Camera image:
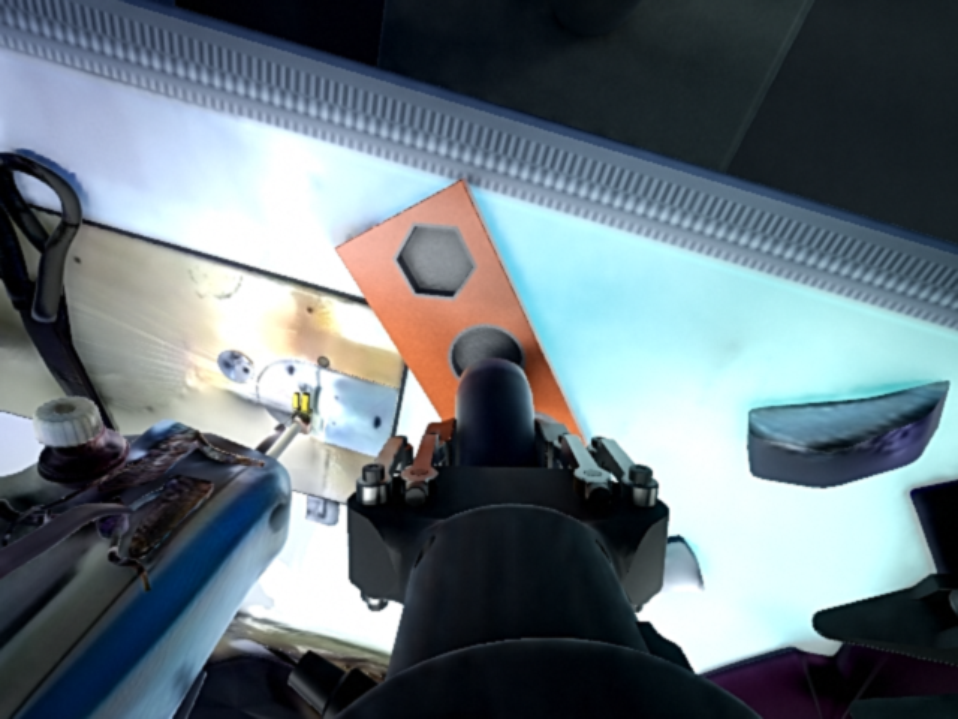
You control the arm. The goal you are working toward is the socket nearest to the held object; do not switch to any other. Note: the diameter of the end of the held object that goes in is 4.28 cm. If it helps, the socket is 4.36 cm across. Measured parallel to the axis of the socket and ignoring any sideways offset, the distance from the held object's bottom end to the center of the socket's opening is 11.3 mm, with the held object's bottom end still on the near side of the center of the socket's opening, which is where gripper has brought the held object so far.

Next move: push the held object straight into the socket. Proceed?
Not yet. Tilt the held object's back end 8° left and 9° closer to the camera, pivoting on its leading end. Shift the held object 6.5 mm left and 8.6 mm closer to the camera. Then guide it straight in.
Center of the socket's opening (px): (486, 360)
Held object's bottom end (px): (493, 383)
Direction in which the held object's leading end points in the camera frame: [0.00, -0.61, 0.79]
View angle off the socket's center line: 29°
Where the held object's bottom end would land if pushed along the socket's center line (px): (494, 373)
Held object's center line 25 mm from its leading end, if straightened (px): (489, 406)
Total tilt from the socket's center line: 12°
